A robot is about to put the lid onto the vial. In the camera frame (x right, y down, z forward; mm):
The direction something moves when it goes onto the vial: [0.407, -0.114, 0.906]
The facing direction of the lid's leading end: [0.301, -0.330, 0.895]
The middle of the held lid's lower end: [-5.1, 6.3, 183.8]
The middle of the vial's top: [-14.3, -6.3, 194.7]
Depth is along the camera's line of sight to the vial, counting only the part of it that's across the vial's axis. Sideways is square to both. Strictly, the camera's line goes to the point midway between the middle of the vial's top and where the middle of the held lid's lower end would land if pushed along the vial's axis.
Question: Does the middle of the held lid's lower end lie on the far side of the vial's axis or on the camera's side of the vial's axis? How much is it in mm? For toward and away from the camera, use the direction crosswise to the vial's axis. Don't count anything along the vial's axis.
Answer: 10.0 mm to the camera's side
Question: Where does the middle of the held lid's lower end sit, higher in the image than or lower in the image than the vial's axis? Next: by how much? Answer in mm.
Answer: 14.2 mm lower
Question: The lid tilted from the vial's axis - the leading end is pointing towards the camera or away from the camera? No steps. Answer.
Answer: away
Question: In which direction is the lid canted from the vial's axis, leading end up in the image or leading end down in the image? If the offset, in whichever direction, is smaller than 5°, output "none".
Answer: up
